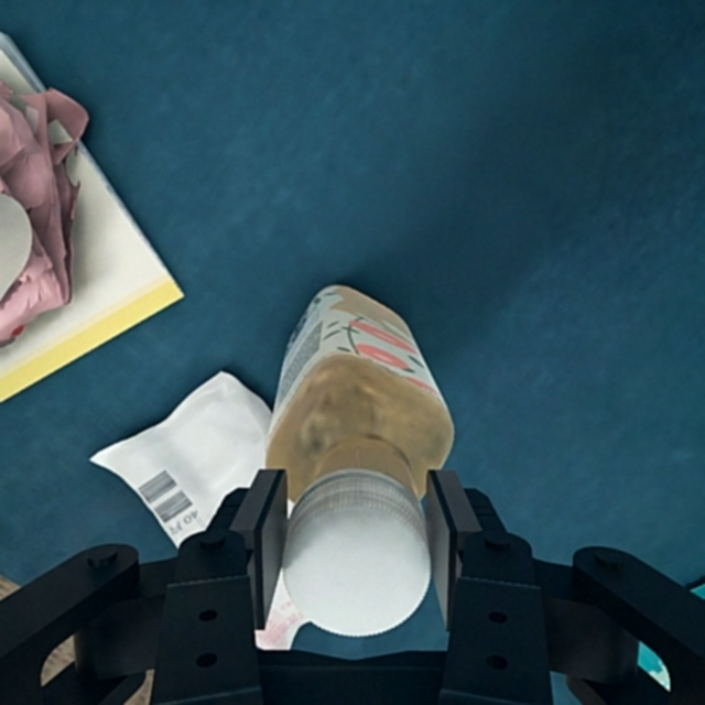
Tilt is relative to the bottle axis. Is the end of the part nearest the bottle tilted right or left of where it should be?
right
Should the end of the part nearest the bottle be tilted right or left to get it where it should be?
left
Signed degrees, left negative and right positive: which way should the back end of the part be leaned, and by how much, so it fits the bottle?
+2.6°
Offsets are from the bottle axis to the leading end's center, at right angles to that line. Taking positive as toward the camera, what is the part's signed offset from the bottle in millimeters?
+2.7 mm
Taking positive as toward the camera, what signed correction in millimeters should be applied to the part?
-2.7 mm
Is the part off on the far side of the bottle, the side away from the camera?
No
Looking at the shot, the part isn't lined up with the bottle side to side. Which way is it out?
Left
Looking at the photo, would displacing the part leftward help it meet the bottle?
No
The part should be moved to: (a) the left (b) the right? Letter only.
b
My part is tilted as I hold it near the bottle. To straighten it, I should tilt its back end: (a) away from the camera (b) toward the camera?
a
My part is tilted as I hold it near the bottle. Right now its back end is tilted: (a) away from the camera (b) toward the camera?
b
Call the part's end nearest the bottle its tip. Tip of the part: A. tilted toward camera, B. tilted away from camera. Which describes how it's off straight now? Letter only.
B
